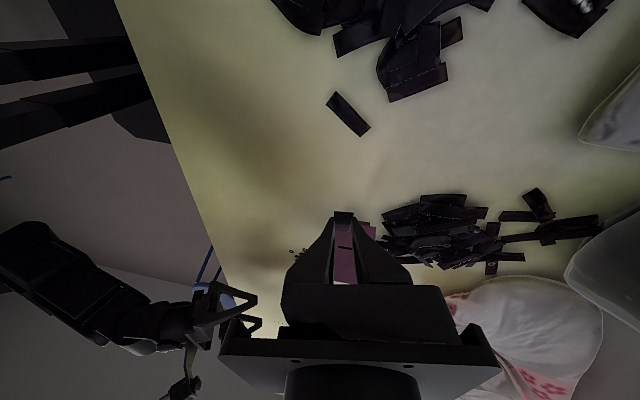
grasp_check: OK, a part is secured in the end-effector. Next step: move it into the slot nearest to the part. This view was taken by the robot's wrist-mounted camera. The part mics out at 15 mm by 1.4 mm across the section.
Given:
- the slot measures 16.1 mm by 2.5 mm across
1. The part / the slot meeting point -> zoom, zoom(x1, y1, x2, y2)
zoom(290, 190, 390, 290)
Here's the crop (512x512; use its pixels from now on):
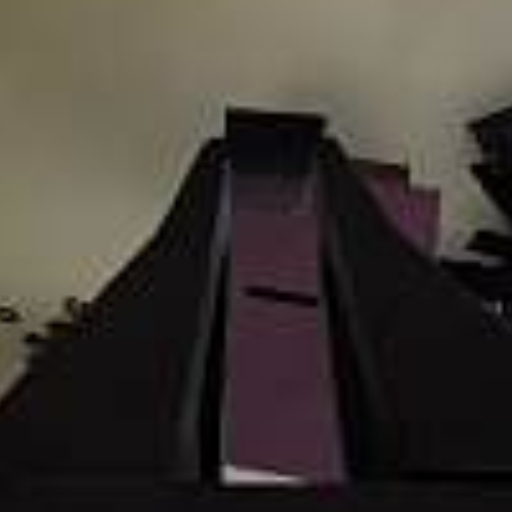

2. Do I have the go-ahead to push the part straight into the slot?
Not yet. Twist the part 4° clockwise, as seen from its rear end. Shift the part 6.1 mm to the right and 13.3 mm toward the bottom of the picture. Then slide it straight in.

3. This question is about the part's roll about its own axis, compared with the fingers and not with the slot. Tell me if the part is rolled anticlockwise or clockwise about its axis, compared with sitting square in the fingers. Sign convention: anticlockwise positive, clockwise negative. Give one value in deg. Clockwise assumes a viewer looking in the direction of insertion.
-5
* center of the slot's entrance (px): x=284, y=297
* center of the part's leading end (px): x=258, y=210
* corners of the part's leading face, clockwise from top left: x=220, y=204, x=296, y=210, x=296, y=217, x=219, y=211
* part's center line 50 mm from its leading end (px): x=273, y=132
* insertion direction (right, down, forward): [0.05, 0.36, 0.93]
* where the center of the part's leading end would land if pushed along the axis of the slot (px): x=253, y=234
